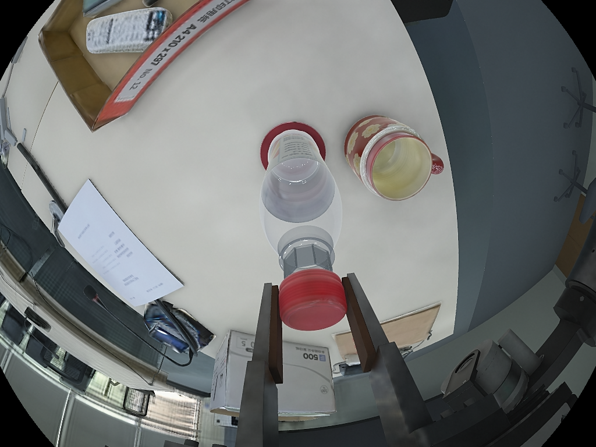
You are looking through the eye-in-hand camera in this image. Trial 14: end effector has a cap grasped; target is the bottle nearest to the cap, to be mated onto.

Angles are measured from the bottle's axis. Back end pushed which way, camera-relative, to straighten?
Toward the camera.
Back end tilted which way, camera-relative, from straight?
Away from the camera.
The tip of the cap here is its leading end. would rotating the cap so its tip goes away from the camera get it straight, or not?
yes
